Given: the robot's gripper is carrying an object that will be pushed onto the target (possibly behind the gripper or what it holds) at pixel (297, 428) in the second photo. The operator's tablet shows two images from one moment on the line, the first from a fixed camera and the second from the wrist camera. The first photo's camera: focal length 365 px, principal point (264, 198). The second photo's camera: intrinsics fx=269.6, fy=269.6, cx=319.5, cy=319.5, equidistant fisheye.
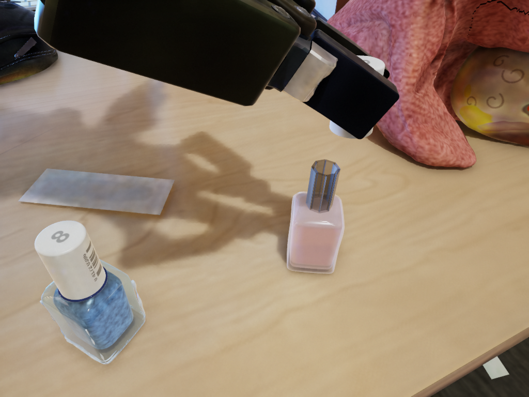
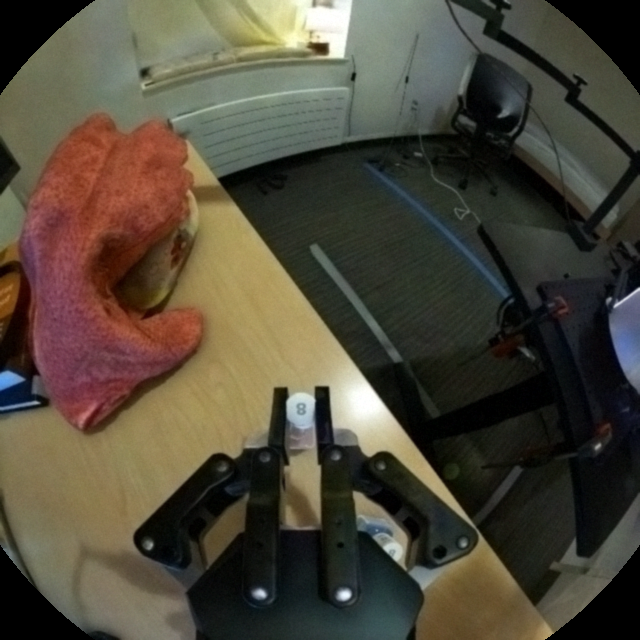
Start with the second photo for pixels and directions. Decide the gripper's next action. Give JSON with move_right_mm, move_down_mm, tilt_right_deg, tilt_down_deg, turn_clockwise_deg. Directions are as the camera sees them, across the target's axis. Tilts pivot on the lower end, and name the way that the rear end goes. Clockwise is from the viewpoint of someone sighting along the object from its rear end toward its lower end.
{"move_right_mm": -3.2, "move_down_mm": 7.0, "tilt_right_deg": 4, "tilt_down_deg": -2, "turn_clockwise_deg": 0}

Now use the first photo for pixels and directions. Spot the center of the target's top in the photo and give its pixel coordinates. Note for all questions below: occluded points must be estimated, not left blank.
(325, 167)

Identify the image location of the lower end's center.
(350, 128)

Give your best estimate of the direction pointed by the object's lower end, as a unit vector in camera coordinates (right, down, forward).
[0.00, 0.78, 0.62]

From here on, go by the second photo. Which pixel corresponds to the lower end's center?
(303, 414)

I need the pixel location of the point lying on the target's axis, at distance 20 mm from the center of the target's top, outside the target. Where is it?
(297, 426)

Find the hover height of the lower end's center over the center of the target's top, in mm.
24.1 mm

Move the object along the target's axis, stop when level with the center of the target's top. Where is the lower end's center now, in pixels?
(302, 418)

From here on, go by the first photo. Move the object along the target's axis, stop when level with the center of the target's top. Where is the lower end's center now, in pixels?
(340, 173)

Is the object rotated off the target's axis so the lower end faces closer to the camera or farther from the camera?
Closer

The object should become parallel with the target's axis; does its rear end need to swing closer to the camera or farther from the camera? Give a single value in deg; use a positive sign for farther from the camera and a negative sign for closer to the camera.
-3.4
